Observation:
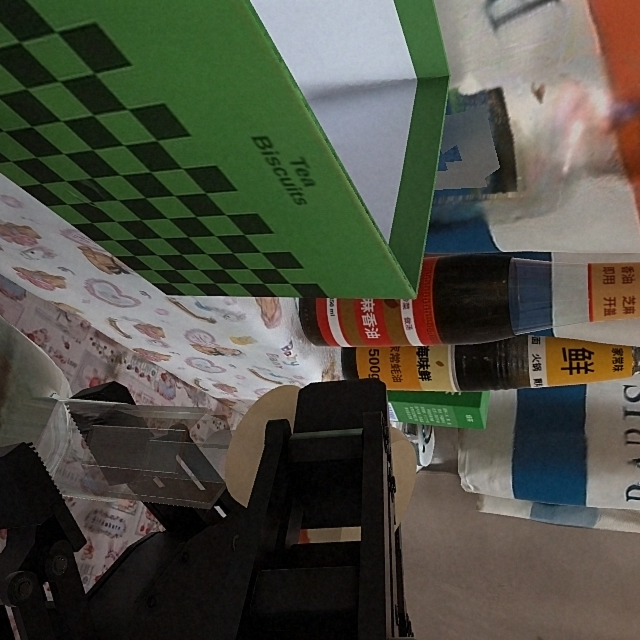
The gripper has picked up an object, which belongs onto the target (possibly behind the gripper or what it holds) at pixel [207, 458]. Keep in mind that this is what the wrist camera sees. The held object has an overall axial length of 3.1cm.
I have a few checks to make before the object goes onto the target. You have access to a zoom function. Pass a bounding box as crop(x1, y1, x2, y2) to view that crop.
crop(90, 350, 350, 610)
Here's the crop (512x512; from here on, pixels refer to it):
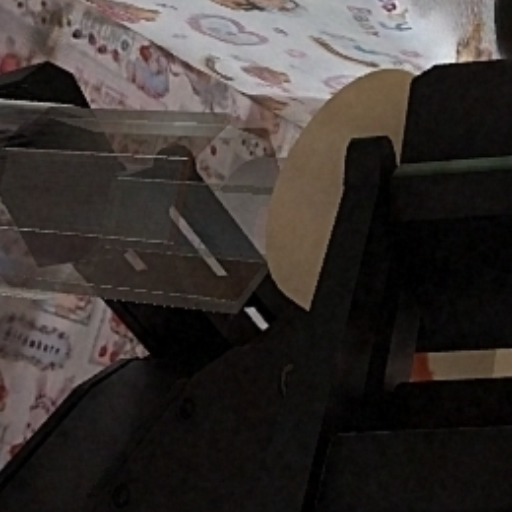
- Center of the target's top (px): [232, 213]
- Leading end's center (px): [358, 186]
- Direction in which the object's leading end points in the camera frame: [-0.77, -0.27, 0.58]
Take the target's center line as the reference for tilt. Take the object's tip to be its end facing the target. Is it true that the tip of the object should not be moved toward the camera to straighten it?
No
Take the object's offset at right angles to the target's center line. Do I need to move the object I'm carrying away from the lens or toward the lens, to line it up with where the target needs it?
I need to move it toward the lens.
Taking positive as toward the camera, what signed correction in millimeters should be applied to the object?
+3.6 mm
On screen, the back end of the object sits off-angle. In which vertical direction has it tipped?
Down
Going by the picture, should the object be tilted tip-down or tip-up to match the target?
tip-down
